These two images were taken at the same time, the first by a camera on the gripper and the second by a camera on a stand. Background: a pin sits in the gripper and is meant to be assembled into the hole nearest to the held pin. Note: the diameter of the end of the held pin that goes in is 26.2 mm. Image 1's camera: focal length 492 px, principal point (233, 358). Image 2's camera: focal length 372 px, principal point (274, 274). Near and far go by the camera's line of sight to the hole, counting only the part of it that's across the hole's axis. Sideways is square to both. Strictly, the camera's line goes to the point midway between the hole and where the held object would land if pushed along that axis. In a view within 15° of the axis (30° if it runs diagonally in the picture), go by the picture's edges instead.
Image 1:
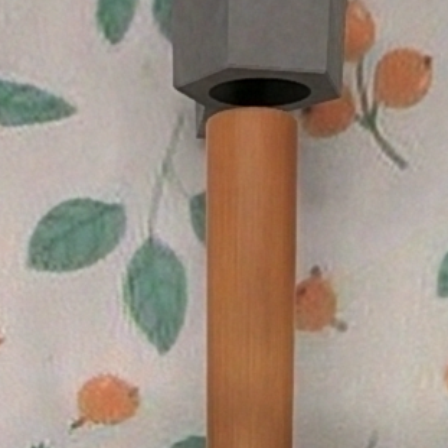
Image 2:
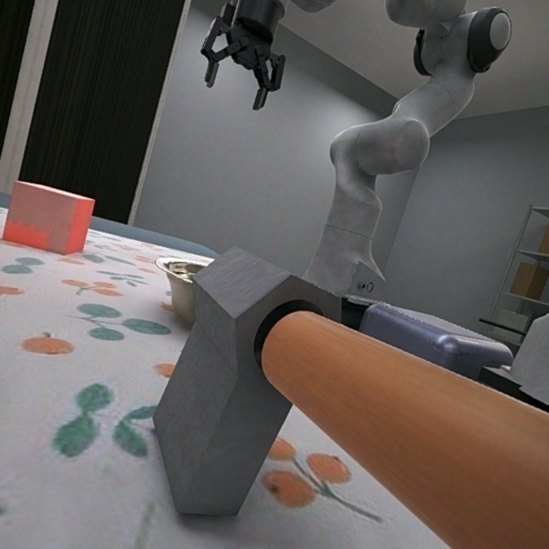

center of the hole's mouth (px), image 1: (259, 93)
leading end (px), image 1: (252, 121)
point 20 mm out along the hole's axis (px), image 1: (258, 173)
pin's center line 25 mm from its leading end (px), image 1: (251, 216)
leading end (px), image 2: (296, 350)
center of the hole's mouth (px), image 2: (292, 339)
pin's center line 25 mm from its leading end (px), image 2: (345, 382)
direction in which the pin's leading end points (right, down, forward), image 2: [-0.46, -0.15, 0.88]
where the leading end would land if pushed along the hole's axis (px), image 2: (286, 342)
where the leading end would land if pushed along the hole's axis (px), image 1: (252, 94)
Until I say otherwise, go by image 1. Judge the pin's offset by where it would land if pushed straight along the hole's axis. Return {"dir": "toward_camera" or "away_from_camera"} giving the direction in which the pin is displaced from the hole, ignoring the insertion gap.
{"dir": "away_from_camera"}
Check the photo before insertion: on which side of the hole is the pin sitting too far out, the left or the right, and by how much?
The left, 1.8 mm
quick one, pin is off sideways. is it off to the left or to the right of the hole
to the left
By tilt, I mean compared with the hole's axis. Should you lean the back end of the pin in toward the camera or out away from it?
away
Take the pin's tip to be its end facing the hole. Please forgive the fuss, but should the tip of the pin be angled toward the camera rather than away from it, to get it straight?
Yes
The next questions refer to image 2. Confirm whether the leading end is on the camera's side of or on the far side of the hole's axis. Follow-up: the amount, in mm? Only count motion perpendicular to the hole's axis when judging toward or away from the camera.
1.2 mm to the camera's side
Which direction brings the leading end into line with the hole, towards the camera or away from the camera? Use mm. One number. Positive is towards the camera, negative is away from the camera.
-1.2
